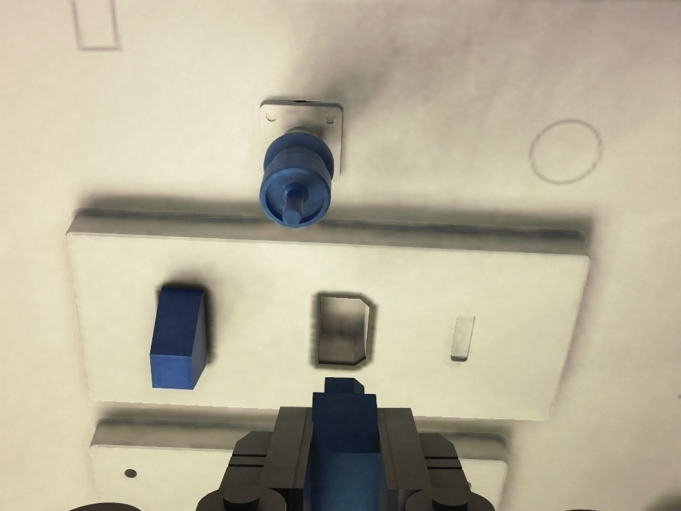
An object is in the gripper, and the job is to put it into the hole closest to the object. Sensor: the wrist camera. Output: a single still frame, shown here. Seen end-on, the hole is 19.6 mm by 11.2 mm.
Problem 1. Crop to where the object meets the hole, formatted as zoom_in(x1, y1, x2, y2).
zoom_in(170, 181, 500, 511)
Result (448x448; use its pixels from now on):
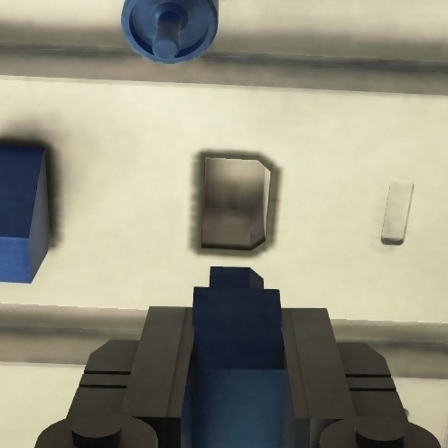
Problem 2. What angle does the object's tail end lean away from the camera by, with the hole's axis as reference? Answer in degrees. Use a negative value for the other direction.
-7
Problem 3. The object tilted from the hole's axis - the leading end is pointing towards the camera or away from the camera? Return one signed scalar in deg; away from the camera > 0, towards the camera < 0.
7
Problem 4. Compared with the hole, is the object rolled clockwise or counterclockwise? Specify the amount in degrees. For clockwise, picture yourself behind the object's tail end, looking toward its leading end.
3° counterclockwise
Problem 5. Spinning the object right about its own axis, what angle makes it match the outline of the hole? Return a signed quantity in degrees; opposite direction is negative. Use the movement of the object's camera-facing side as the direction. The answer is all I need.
3
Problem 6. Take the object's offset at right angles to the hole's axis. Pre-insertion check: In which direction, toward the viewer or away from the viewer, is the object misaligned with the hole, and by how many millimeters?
Toward the viewer, 3.5 mm
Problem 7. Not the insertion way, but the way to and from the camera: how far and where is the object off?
3.5 mm too close to the camera
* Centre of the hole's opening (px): (235, 205)
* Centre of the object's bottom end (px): (236, 313)
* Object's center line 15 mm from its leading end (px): (236, 379)
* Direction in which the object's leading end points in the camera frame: [0.00, -0.43, 0.90]
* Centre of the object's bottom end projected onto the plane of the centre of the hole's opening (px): (235, 189)
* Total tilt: 7°
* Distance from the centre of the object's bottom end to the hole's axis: 3.5 mm
